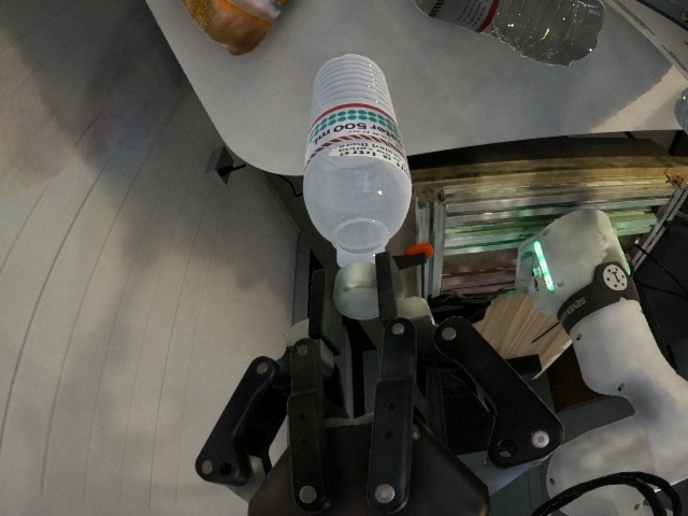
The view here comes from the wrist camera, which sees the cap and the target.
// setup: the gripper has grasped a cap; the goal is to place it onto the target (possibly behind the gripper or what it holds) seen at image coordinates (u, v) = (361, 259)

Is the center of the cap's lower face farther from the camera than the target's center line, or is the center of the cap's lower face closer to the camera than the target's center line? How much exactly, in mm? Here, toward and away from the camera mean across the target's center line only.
5.7 mm farther
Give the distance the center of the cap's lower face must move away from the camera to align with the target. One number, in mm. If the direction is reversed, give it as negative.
-5.7
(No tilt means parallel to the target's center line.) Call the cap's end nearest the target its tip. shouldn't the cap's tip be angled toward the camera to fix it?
yes
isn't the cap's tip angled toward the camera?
no
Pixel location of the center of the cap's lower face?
[362, 282]
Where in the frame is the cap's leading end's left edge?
[335, 282]
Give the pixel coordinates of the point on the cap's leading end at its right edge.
[390, 281]
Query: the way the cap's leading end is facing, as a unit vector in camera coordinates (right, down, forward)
[0.06, -0.67, 0.74]
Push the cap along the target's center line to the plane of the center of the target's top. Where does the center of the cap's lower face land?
[361, 266]
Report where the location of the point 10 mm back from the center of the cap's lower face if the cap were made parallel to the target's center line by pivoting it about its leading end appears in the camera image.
[363, 300]
